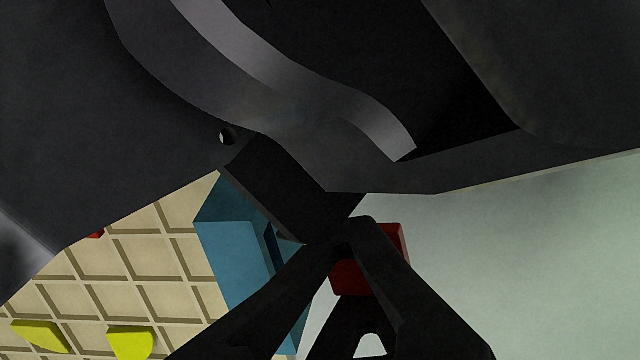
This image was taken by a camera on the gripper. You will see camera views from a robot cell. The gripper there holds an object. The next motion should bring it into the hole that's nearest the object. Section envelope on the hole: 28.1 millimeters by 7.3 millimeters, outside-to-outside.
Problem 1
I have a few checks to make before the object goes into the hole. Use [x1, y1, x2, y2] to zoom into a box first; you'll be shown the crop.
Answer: [220, 100, 480, 360]
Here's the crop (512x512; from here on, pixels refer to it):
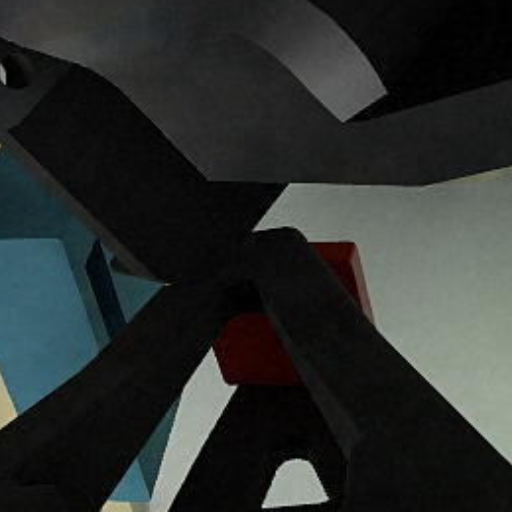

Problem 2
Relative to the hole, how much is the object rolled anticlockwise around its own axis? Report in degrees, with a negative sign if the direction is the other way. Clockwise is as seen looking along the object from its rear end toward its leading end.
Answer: -1

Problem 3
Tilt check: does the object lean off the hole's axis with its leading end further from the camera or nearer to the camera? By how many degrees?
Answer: 5° further

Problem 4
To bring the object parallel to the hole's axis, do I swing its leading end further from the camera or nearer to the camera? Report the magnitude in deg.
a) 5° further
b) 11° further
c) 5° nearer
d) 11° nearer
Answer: c

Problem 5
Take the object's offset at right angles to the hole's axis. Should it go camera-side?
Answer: No.

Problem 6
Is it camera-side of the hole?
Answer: Yes.
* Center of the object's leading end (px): (208, 317)
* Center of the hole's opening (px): (113, 316)
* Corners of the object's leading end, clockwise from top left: (191, 244), (231, 367), (224, 387), (182, 263)
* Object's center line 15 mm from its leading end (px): (301, 317)
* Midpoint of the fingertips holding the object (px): (273, 306)
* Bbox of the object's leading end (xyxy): [182, 244, 231, 387]
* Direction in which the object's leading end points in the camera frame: [-0.93, 0.05, 0.37]
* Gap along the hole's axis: 17 mm
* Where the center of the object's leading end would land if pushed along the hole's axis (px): (104, 318)
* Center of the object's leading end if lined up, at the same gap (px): (215, 316)
